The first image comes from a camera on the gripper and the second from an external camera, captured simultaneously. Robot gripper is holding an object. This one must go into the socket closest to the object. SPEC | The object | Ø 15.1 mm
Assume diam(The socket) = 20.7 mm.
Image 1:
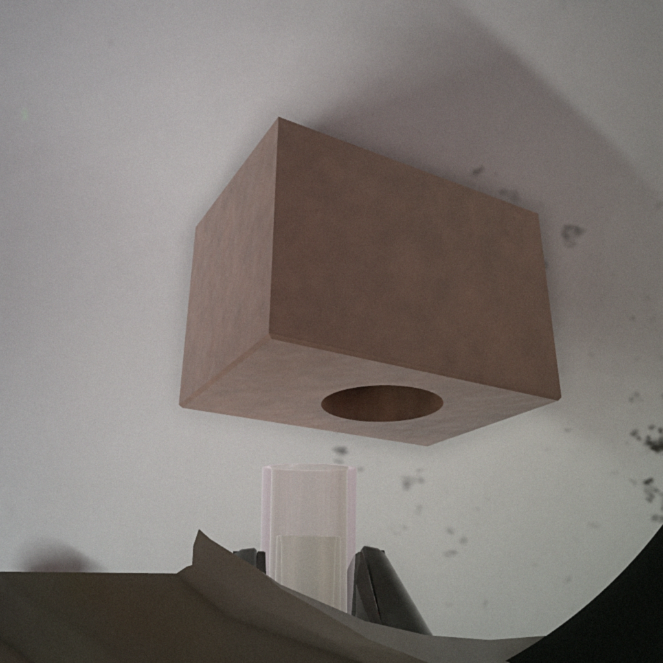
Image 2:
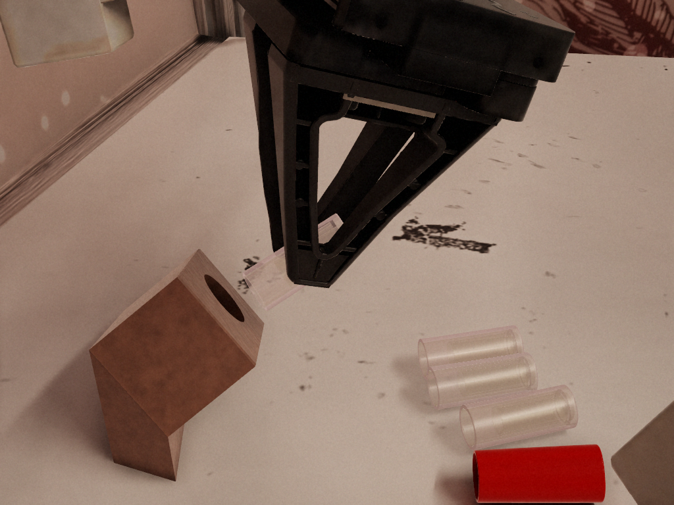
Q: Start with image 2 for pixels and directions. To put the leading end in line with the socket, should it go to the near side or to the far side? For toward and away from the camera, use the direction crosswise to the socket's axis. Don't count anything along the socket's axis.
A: far side

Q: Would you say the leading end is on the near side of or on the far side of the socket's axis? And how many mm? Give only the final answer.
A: 11.4 mm to the near side

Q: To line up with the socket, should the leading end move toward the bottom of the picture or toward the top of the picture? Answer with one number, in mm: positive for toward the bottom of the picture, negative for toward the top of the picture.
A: -4.8

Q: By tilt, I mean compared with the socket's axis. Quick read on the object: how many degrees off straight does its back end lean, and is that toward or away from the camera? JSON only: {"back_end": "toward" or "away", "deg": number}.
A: {"back_end": "away", "deg": 5}

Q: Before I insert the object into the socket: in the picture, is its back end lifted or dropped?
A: Dropped

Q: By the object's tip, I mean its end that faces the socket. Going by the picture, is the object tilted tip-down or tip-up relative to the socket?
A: tip-up

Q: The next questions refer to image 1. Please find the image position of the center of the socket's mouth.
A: [381, 405]

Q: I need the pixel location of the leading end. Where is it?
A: [309, 467]

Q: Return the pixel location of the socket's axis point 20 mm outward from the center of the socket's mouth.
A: [384, 525]

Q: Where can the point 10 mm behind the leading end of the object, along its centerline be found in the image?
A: [308, 531]

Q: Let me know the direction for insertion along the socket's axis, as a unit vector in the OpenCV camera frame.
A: [0.01, -0.92, 0.39]

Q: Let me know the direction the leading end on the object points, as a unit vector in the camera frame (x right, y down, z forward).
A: [0.01, -0.97, 0.26]

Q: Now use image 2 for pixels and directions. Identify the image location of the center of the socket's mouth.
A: [224, 298]

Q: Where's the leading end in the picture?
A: [254, 292]

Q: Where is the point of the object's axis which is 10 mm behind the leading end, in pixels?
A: [280, 275]

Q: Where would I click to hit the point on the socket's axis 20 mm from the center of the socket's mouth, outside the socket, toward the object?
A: [269, 261]

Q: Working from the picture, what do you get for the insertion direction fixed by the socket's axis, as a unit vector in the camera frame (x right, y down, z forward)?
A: [-0.77, 0.63, 0.08]

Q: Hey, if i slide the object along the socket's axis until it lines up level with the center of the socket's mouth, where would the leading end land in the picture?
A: [228, 313]

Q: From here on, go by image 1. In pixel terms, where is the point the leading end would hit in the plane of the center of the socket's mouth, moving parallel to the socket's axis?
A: [310, 399]

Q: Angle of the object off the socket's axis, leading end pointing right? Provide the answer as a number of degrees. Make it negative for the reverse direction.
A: 0

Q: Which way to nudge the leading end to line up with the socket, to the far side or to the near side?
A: far side

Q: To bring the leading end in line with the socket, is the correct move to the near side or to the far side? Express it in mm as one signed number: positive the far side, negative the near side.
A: 3.1
